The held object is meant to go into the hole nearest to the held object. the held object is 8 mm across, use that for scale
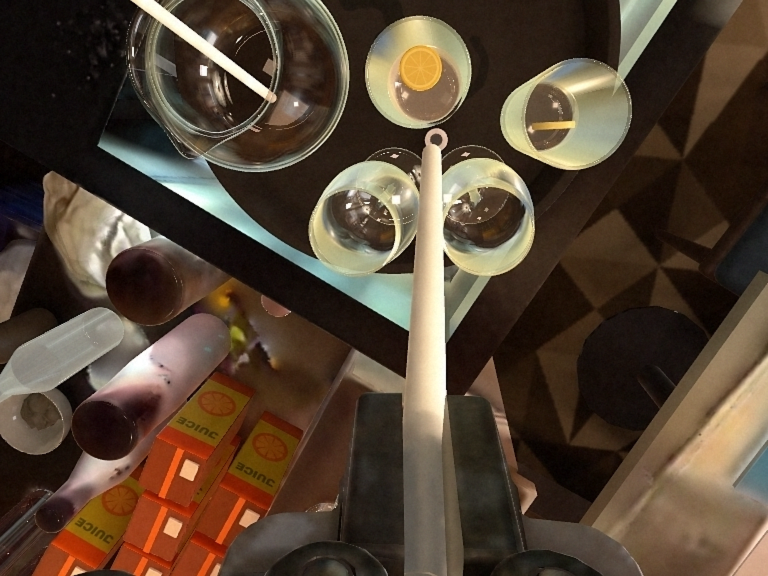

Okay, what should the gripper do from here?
Swing the held object's rear end 14 degrees toward the top of the picture, pivoting on its leading end. Shift the held object 2 mm toward the top of the picture. Then guide it straight in.
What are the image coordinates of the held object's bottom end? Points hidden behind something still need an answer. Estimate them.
(431, 153)
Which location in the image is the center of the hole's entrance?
(436, 140)
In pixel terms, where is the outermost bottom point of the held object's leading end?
(431, 162)
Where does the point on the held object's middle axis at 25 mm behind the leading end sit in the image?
(431, 171)
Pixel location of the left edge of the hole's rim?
(429, 140)
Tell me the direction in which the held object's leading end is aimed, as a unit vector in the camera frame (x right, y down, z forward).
[0.08, -0.49, 0.87]
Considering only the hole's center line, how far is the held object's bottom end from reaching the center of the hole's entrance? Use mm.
Hard to tell when looking along the axis: probably 186 to 234 mm. A side view would settle it.
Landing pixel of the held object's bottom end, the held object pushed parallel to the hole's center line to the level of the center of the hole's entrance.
(435, 142)
